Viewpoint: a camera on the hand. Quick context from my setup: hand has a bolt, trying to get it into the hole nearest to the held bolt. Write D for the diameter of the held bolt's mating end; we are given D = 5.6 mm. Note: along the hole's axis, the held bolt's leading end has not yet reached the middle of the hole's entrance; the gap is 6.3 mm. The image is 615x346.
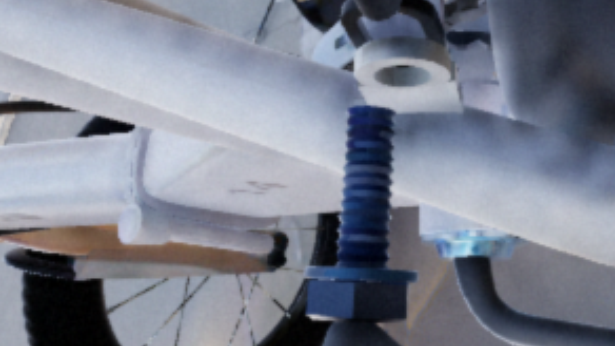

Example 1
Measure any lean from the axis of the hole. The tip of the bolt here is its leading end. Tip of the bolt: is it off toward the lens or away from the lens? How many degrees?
Toward the lens, 5°
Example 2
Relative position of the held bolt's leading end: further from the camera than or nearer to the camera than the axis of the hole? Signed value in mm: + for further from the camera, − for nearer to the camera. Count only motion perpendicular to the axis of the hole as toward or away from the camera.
-4.4
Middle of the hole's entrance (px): (402, 76)
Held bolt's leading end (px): (371, 112)
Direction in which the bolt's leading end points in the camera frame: [0.04, -0.95, 0.32]
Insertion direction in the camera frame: [0.02, -0.92, 0.40]
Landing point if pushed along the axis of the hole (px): (373, 61)
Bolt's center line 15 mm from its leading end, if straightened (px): (365, 247)
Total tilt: 5°
